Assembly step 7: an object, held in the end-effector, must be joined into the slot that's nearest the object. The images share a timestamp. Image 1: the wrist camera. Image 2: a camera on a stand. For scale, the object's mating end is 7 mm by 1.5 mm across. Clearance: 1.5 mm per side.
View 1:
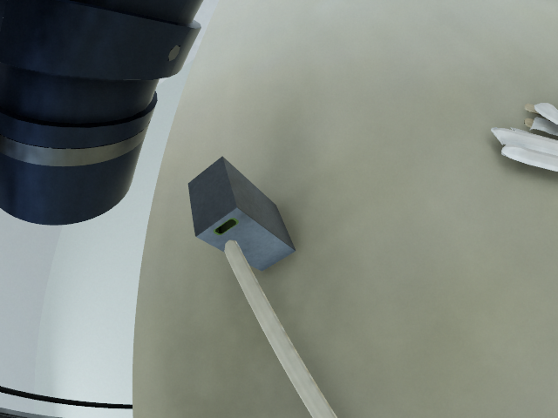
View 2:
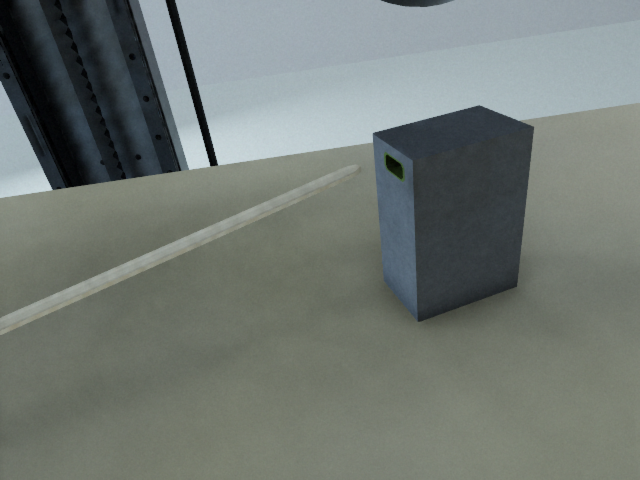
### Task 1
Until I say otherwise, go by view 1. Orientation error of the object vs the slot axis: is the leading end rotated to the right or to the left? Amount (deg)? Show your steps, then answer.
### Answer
Leading end at (228, 242)
50 mm back along its center line: (287, 354)
If it were straight, that would be at (263, 363)
The difference has a component of 25.1 px to the right
At about 3.12 px/mm, that's 25.1 / 3.12 = 8.0 mm
Its back end leans asin(8.0 / 50) = 9° that way, so its leading end points to the left
Final answer: left, 9 degrees
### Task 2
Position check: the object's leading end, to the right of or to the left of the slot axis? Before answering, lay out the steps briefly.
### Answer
Leading end at (228, 242), slot at (225, 226)
Gap along the axis ≈ 10.8 mm
Pushed straight in, it lands at (223, 222)
Its miss has a component of 1.4 px to the left
Scale that way ≈ 2.3 px/mm
Offset = 1.4 / 2.3 = 0.6 mm
Final answer: left
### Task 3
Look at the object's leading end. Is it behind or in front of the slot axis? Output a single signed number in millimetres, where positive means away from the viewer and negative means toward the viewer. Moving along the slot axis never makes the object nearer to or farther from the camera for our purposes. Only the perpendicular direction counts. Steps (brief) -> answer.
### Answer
View 1: leading end at (228, 242), slot at (225, 226)
View 2: leading end at (358, 167), slot at (394, 166)
Let g be the gap along the axis, d the offset away from view 1's camera, and s the offset to the right in view 1
s ≈ -0.6 mm
In view 1 it looks 6.3 mm out along the axis: 0.78 g + 0.63 d = 6.3
In view 2 it looks -2.2 mm across the axis (down is positive): 0.53 d + 0.84 s = -2.2
Solving: g = 10.7 mm, d = -3.2 mm
Final answer: -3.2
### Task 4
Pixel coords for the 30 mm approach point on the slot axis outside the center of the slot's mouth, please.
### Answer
(242, 286)
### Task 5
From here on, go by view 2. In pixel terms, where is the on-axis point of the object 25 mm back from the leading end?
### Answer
(274, 204)
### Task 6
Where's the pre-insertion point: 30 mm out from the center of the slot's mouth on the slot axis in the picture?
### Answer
(290, 195)
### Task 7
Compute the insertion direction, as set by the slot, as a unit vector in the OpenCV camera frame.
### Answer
[0.93, -0.28, 0.22]
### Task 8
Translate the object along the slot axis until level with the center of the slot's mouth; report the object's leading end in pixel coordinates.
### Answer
(395, 157)
